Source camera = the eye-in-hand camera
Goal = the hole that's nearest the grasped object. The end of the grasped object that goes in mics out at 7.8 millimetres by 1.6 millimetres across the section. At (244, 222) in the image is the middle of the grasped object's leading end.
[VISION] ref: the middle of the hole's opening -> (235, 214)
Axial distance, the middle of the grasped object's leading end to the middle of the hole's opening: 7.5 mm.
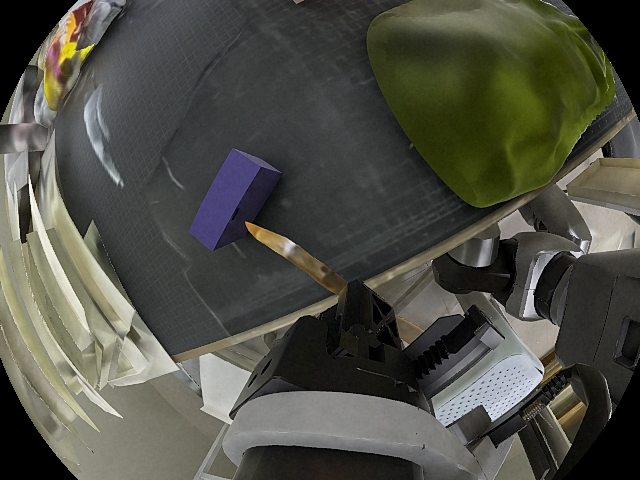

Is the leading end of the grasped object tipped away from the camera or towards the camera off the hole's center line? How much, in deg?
towards, 1°
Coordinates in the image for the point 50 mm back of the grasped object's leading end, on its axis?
(309, 268)
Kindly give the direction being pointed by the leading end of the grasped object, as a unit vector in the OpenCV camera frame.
[-0.81, -0.58, -0.04]
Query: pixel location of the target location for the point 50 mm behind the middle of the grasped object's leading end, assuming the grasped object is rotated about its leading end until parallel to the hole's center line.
(308, 268)
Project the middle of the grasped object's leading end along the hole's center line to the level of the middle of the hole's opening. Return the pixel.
(235, 215)
